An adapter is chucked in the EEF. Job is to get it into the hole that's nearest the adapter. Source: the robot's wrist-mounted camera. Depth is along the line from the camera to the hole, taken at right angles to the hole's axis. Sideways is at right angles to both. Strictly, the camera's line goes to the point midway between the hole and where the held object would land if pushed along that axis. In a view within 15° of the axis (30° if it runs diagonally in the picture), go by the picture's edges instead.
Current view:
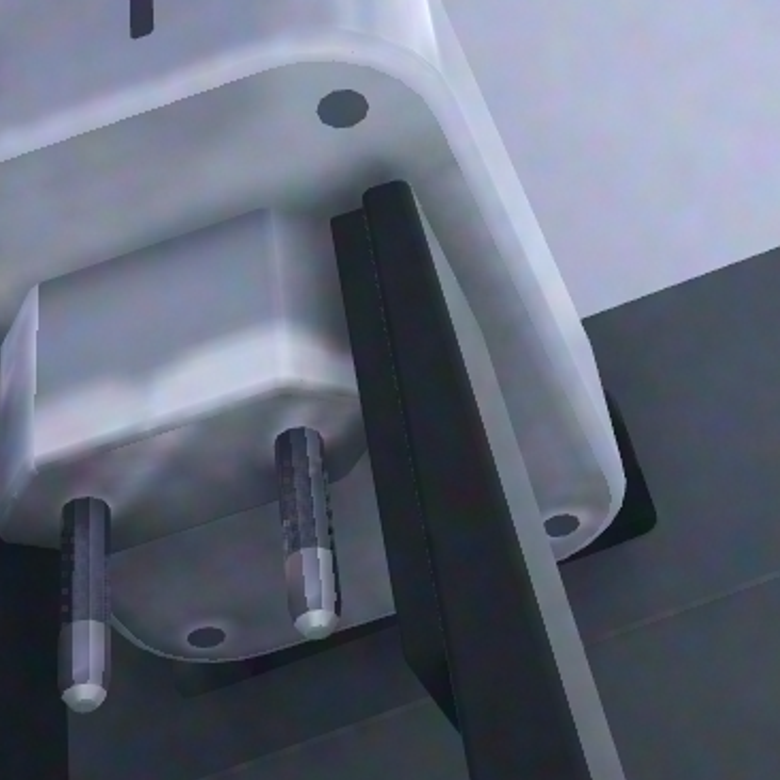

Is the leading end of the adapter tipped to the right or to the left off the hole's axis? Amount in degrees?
right, 1 deg
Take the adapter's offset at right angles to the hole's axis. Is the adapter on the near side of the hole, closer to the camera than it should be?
Yes
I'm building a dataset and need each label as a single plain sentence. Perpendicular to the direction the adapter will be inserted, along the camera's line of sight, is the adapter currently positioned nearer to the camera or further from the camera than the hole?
It is positioned nearer to the camera.
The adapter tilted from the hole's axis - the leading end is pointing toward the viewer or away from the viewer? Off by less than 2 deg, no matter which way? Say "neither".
neither
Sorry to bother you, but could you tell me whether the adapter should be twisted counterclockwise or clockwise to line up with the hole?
Counterclockwise
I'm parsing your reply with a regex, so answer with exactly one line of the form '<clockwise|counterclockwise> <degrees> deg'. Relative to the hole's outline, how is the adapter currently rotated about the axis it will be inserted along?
clockwise 4 deg
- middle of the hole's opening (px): (400, 537)
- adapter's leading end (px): (395, 540)
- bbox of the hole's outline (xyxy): [159, 381, 662, 704]
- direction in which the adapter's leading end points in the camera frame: [0.29, 0.65, 0.70]
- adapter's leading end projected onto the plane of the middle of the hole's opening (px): (402, 551)
